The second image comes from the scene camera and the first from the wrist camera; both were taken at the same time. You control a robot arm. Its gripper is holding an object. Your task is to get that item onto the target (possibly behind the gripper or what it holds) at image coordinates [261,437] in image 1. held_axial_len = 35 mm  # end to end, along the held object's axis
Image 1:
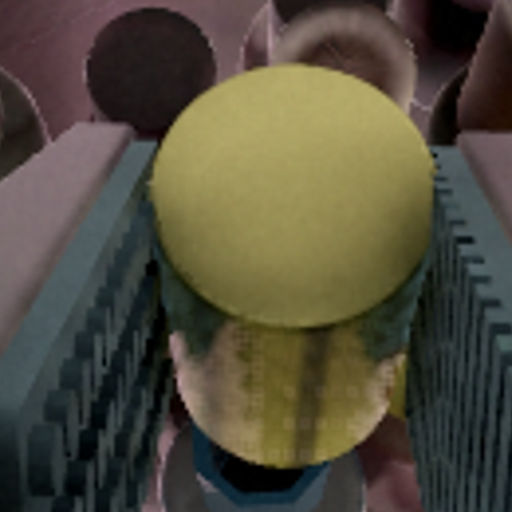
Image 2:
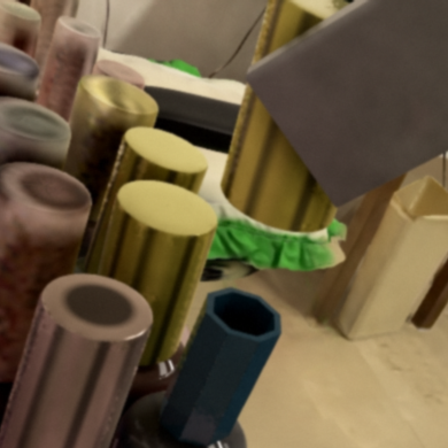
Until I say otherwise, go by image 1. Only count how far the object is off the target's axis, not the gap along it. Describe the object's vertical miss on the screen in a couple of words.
Too far up
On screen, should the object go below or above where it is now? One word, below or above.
below
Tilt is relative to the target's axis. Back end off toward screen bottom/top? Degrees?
Toward screen top, 6°
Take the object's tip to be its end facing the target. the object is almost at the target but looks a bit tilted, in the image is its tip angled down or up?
its tip is angled down.
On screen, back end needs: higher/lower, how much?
Lower, 6°
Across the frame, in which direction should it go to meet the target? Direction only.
left
